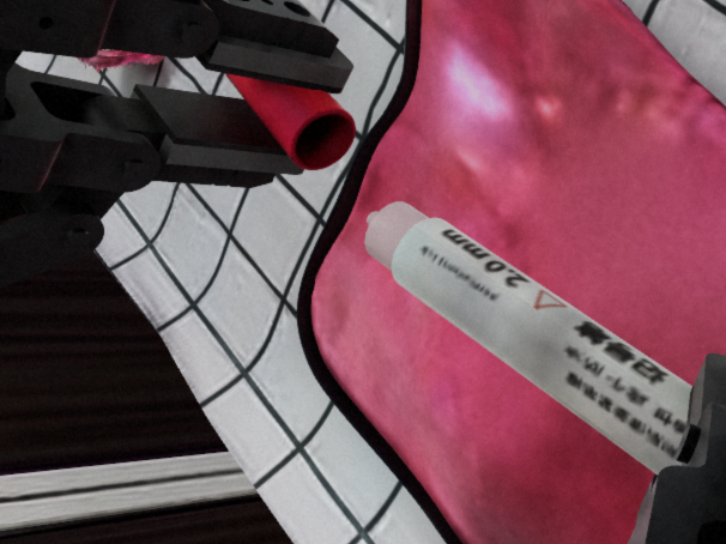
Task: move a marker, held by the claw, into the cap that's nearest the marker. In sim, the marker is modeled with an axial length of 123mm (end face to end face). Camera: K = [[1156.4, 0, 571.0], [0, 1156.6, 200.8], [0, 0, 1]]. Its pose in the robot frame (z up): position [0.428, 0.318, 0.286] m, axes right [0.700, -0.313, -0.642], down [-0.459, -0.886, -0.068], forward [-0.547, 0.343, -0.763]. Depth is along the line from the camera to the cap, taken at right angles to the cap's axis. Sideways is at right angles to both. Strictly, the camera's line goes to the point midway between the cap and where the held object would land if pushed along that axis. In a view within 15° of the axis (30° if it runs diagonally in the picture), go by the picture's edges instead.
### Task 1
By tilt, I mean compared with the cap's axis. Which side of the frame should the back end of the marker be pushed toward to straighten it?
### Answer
Left

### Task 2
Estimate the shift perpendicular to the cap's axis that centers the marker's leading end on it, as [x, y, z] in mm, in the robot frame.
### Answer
[-1.7, -0.9, -9.1]

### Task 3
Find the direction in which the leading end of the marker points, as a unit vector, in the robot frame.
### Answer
[-0.60, 0.80, 0.09]

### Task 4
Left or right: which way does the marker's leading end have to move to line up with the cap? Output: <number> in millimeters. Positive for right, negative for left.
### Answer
3

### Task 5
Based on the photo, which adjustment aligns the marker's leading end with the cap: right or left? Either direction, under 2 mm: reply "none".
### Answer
right

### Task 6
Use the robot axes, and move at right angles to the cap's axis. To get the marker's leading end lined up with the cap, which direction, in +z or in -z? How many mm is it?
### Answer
9 mm -z

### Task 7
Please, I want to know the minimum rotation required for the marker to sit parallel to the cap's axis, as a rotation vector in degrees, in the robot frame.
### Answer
[-4, -2, -9]

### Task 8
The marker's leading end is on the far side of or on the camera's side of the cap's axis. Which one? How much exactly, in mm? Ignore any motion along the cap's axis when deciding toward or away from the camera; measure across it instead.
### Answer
9 mm to the camera's side

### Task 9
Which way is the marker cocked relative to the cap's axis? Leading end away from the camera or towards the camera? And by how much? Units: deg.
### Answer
0.6° away

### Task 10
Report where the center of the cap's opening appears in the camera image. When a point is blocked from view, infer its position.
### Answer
(324,141)

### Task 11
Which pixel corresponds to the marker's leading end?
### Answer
(370,216)

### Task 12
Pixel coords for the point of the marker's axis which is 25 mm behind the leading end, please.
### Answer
(454,275)

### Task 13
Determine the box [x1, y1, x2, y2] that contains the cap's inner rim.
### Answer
[296, 114, 351, 166]

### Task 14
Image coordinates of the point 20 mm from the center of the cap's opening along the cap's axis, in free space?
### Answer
(369,191)

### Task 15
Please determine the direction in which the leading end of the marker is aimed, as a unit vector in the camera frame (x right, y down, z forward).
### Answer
[-0.72, -0.44, 0.53]

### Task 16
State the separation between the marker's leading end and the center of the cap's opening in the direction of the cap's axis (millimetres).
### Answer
33

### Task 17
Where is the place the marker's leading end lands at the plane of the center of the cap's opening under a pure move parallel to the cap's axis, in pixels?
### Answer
(293,129)

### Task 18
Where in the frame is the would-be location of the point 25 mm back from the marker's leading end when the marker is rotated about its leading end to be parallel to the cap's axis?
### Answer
(438,292)

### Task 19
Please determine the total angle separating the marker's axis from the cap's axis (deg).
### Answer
10.3
